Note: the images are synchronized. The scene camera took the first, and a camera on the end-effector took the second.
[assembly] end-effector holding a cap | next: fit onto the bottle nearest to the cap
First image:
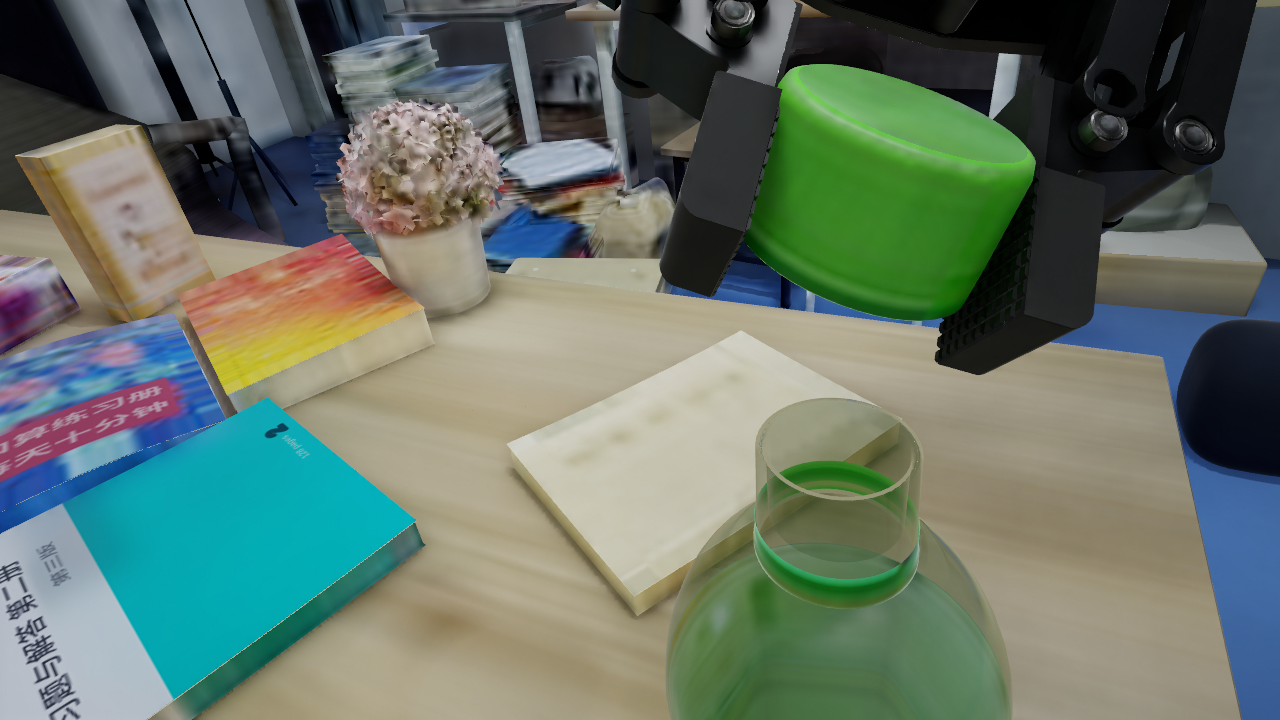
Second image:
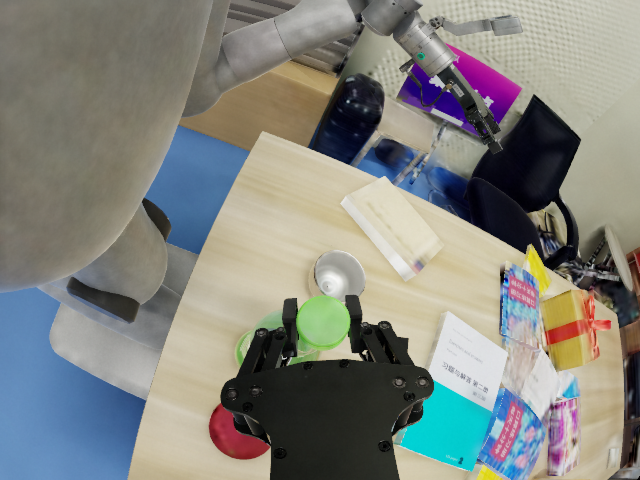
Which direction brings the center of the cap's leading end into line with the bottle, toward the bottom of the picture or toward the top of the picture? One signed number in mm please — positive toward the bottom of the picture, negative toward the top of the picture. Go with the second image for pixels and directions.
1.3

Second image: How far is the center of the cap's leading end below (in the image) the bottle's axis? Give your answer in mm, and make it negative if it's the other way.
-1.3

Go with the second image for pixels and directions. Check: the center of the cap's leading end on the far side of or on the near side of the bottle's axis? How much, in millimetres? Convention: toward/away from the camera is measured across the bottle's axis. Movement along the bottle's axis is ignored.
far side, 1.1 mm

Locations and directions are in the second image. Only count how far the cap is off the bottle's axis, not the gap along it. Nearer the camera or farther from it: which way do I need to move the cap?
Nearer the camera.

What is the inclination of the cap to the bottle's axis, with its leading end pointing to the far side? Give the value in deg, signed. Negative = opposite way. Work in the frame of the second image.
18

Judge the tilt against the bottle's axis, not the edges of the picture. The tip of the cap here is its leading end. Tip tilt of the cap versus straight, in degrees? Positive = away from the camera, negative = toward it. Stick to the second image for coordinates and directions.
+18°

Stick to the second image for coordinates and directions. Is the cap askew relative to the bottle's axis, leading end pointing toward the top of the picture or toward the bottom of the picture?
down
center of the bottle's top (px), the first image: (837, 446)
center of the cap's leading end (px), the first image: (847, 249)
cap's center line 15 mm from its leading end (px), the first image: (902, 135)
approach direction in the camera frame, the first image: [0.10, 0.83, 0.55]
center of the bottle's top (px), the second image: (305, 336)
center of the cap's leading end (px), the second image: (322, 326)
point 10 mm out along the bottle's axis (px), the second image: (310, 334)
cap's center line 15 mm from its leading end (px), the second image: (322, 320)
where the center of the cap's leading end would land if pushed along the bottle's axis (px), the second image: (306, 334)
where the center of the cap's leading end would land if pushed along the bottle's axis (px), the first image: (834, 453)

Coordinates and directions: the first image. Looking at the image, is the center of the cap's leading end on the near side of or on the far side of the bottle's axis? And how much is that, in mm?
near side, 1.7 mm

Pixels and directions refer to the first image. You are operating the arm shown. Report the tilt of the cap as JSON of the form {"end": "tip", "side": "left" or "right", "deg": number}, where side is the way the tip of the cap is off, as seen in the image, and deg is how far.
{"end": "tip", "side": "left", "deg": 20}
